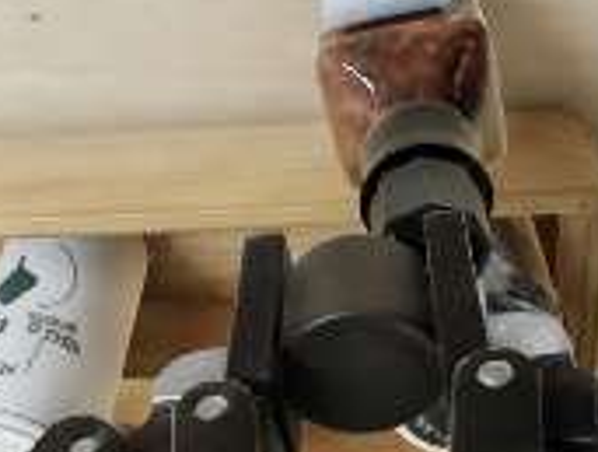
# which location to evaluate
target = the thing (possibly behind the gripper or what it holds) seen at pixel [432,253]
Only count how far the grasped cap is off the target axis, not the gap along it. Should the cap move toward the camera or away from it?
toward
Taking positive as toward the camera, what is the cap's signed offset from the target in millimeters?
-1 mm
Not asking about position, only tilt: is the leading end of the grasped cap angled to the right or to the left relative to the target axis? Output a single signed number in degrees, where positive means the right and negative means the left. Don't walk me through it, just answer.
0
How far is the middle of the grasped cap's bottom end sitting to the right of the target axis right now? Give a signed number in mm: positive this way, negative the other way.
-13
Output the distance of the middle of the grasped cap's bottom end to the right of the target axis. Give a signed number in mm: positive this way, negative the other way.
-13
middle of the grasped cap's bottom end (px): [360, 295]
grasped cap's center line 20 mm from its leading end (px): [364, 376]
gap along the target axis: 8 mm
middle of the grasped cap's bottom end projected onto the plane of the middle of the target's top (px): [359, 266]
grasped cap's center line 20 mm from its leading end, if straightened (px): [363, 376]
